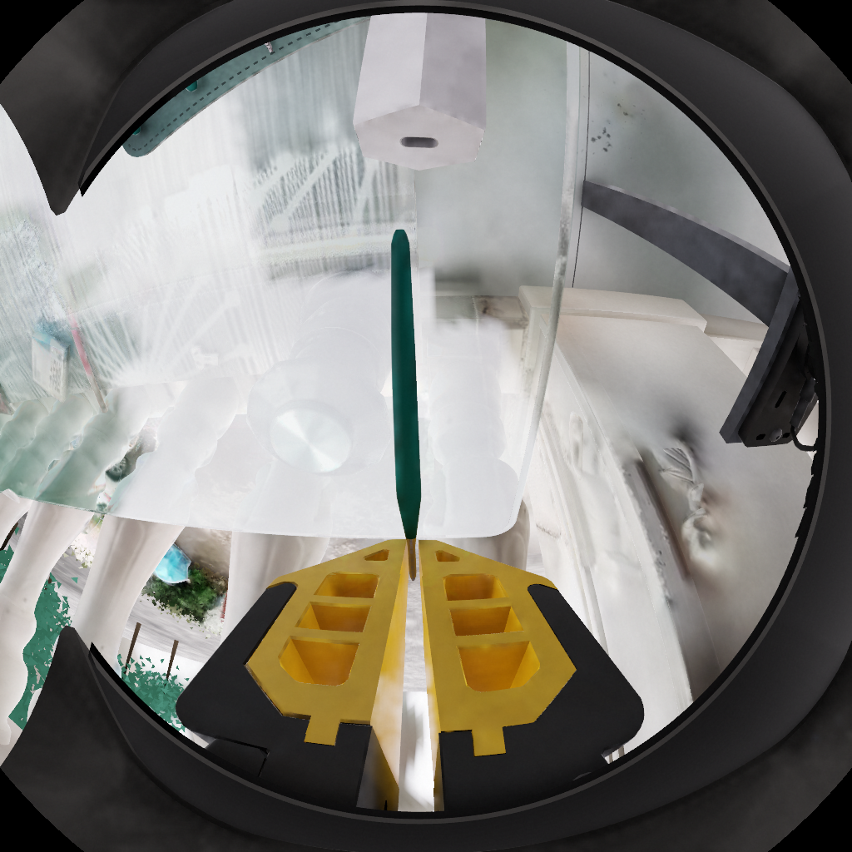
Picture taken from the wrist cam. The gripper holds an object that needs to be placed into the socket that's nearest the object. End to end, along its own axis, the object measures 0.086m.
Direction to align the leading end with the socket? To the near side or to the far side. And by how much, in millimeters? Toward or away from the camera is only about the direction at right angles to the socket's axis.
4.7 mm to the near side
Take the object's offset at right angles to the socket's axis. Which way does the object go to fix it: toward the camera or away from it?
Toward the camera, 4.7 mm.
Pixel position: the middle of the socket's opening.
(419, 142)
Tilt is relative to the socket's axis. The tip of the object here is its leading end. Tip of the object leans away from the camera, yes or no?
No
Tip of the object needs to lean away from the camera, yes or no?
Yes
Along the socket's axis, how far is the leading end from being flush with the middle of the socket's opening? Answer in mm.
18.5 mm
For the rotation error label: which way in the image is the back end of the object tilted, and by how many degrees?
Right, 5°
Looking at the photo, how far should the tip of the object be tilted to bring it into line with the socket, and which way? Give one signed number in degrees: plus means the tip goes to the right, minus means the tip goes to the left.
5°
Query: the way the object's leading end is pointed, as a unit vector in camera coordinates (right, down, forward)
[-0.03, -0.94, -0.33]
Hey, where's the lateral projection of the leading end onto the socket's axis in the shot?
(413, 223)
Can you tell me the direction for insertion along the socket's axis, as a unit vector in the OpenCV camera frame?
[0.05, -0.97, -0.22]
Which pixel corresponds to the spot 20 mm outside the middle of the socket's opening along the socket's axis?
(413, 230)
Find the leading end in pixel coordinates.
(399, 229)
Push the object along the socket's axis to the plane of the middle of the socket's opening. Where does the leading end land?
(405, 152)
